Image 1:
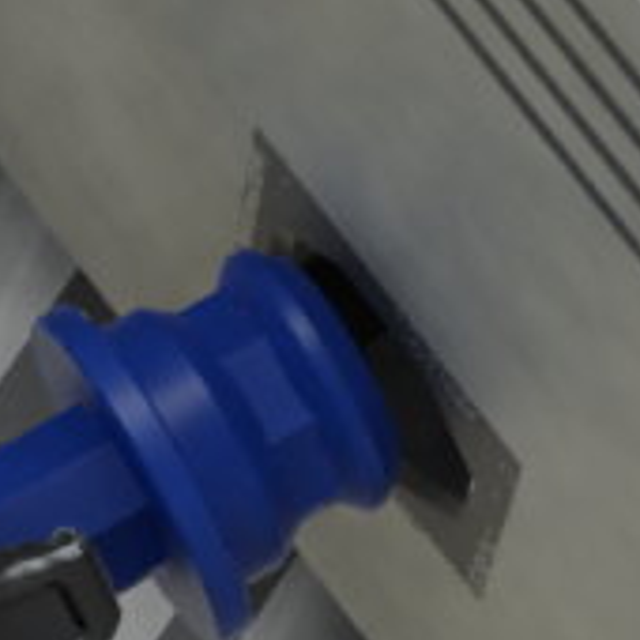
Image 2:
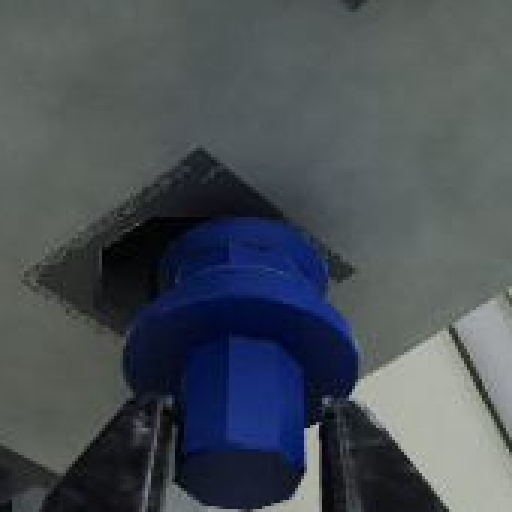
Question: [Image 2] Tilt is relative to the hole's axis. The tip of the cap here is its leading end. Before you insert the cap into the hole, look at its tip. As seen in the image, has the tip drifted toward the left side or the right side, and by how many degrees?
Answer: The right side, 6 degrees
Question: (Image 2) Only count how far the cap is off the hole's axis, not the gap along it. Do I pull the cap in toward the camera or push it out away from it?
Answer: Push it out away from the camera, 5.1 mm.
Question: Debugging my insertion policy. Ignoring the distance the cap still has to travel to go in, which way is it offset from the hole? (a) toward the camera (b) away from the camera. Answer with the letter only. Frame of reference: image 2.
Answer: a
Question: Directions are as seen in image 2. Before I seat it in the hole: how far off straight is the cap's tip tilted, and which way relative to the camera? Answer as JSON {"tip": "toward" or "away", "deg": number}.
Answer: {"tip": "away", "deg": 2}
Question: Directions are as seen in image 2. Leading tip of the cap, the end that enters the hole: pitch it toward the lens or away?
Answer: Toward the lens
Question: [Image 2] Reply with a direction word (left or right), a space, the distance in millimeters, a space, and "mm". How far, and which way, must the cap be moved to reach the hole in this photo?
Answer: left 6.9 mm
